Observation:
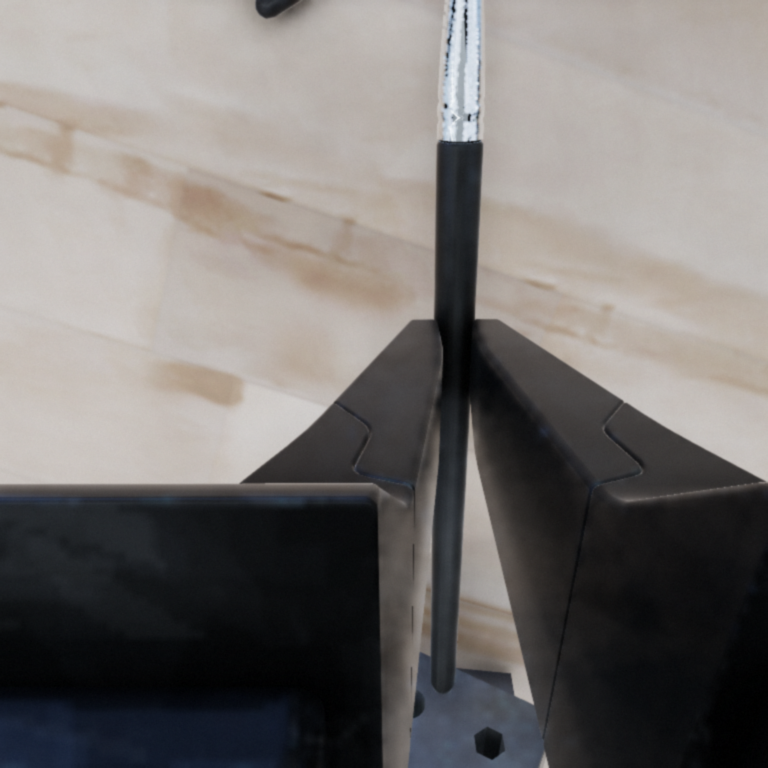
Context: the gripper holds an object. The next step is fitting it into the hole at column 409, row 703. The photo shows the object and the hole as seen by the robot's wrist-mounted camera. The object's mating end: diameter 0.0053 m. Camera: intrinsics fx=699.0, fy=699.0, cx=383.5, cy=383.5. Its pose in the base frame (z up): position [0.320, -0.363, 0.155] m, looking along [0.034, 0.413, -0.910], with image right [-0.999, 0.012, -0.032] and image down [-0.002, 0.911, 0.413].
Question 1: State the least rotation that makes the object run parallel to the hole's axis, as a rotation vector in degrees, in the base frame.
[-11, 0, 0]

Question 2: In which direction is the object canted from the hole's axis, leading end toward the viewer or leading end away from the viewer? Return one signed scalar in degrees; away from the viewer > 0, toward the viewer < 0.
-11.1

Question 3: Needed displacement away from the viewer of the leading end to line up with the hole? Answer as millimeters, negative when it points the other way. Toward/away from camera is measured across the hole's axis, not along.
0

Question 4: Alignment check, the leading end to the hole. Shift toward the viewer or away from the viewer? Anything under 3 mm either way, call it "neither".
neither

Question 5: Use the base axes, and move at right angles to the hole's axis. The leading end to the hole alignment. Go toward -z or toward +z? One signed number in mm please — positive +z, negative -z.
-1

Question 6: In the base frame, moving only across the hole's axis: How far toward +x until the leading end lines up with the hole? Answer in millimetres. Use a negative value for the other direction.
7

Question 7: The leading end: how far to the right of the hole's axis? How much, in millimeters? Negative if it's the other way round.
7

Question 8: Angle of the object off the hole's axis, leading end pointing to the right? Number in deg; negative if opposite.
0.9

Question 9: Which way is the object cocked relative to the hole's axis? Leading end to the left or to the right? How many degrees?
0.9° right

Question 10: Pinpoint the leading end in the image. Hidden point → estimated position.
(442, 688)

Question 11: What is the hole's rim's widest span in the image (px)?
32

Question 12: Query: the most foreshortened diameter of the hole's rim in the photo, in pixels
30

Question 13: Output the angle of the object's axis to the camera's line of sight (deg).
40.0

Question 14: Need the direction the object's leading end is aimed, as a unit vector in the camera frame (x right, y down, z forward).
[0.02, 0.89, 0.45]

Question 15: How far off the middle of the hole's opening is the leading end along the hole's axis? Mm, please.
7 mm

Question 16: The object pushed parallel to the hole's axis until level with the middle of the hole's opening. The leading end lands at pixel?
(441, 706)
